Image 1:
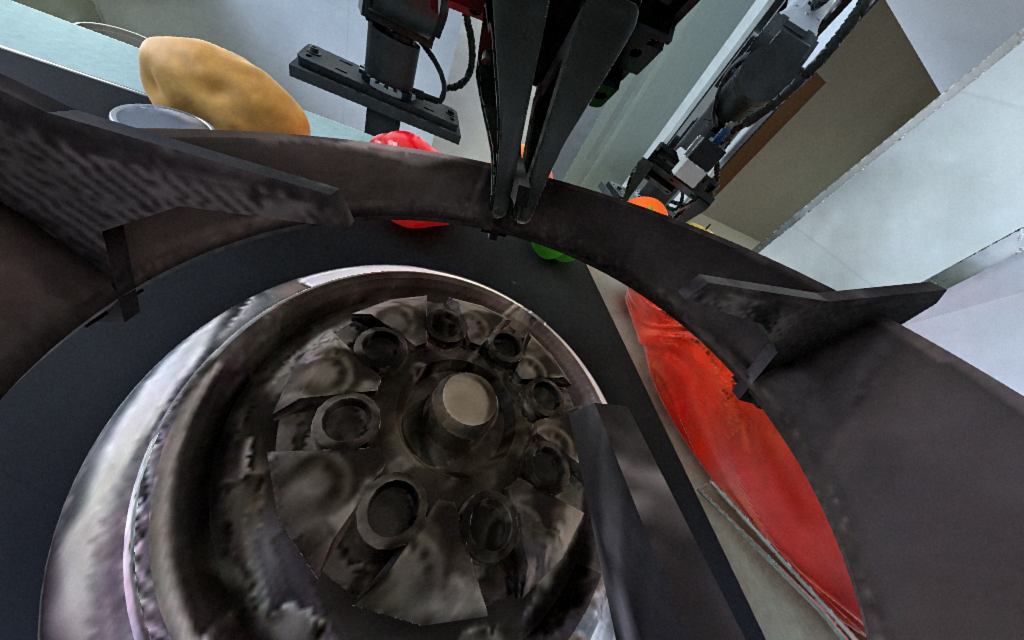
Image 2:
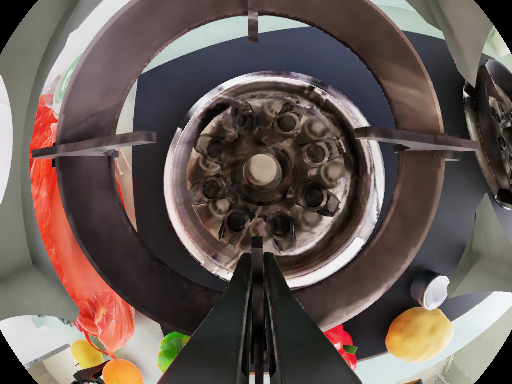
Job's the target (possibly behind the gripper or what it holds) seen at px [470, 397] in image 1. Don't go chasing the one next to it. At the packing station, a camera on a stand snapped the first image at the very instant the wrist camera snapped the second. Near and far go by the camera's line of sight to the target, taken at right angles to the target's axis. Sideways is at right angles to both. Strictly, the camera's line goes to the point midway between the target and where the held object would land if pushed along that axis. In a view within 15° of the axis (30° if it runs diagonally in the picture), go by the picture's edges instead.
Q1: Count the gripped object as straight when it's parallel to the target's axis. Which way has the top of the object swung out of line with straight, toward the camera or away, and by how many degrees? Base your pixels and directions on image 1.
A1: Away from the camera, 3°

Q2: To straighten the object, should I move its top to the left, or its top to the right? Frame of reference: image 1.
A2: Top to the right

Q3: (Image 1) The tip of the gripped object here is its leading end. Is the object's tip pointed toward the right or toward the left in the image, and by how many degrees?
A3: Toward the right, 12°

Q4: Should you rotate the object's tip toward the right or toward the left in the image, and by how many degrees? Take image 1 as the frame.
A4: Toward the left, 12°

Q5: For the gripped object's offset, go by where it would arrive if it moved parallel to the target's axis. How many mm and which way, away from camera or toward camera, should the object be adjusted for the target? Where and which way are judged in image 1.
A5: 9.2 mm away from the camera.
